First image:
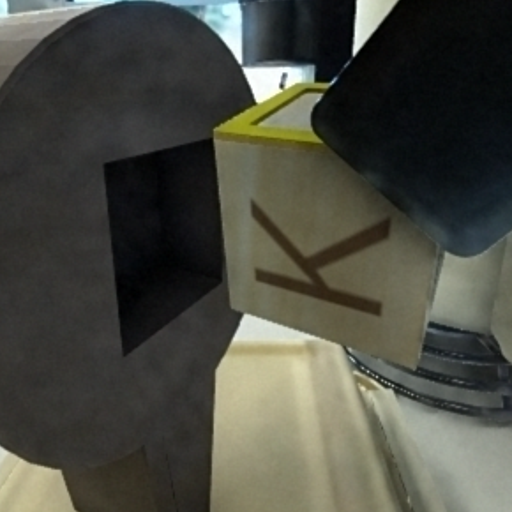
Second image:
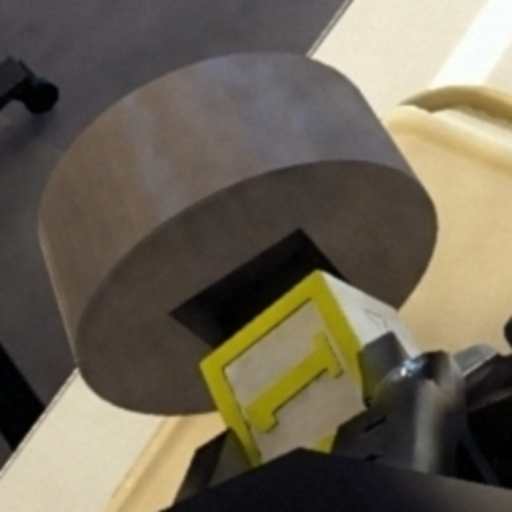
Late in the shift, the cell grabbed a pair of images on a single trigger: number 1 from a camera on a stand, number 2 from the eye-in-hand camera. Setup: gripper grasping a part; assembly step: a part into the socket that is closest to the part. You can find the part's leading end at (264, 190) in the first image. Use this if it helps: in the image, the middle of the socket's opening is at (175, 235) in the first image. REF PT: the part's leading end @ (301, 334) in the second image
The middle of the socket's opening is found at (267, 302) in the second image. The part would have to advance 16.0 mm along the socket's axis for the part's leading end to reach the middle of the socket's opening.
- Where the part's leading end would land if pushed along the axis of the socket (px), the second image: (270, 270)
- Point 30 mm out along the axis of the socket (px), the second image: (326, 426)
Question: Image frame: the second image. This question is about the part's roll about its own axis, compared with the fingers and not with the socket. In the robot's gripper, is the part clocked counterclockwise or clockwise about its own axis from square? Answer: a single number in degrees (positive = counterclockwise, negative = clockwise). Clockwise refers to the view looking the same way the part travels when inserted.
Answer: +14.1
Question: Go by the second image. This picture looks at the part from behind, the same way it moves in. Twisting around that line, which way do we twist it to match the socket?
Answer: Clockwise.
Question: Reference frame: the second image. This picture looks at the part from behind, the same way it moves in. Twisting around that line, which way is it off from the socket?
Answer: Counterclockwise.
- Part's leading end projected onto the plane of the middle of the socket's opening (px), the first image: (190, 179)
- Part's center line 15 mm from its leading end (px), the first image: (350, 205)
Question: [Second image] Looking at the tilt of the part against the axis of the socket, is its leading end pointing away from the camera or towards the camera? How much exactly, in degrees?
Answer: 2.3° towards
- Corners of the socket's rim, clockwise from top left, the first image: (102, 163), (218, 135), (222, 282), (123, 358)
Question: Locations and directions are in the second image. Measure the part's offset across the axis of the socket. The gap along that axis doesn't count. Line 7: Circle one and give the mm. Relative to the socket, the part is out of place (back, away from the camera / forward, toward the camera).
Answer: Forward, toward the camera, 10.5 mm
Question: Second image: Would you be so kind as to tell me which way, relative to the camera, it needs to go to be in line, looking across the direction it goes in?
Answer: Away from the camera
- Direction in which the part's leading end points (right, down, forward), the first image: [-0.87, -0.17, 0.47]
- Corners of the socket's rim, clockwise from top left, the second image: (166, 313), (300, 227), (357, 292), (239, 368)
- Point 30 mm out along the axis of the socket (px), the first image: (329, 269)
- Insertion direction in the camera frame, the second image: [-0.38, -0.66, 0.65]
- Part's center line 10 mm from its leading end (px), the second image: (324, 378)
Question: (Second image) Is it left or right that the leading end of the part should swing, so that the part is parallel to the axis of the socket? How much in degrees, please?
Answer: 1.0° right
